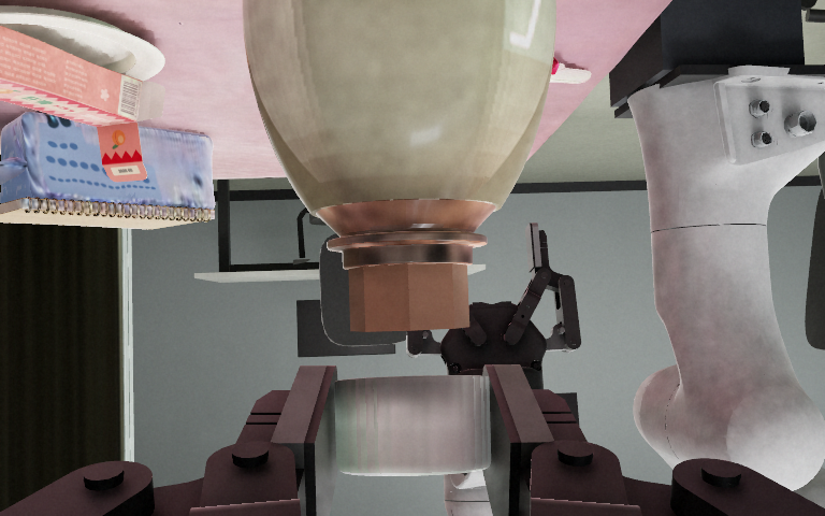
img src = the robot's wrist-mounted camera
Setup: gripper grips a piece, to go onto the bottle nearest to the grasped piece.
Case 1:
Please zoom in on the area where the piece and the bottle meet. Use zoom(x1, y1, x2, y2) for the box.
zoom(260, 246, 530, 516)
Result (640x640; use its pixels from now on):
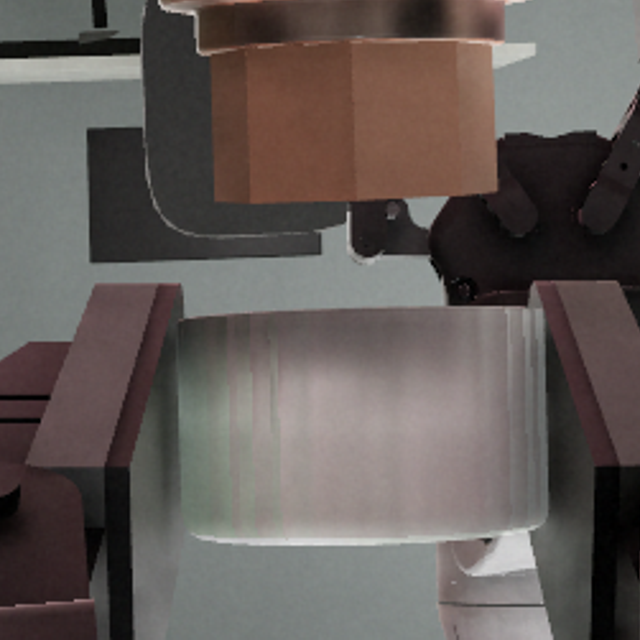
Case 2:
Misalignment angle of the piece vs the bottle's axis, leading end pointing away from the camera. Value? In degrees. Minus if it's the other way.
7
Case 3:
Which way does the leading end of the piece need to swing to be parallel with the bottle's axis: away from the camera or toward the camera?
toward
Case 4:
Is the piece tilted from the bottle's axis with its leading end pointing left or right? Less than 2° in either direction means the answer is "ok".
ok
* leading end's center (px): [361, 315]
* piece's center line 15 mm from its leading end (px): [366, 513]
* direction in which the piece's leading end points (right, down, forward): [-0.03, -0.98, 0.19]
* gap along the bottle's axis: 8.9 mm
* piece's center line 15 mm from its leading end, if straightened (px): [367, 510]
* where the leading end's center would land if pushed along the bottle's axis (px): [357, 200]
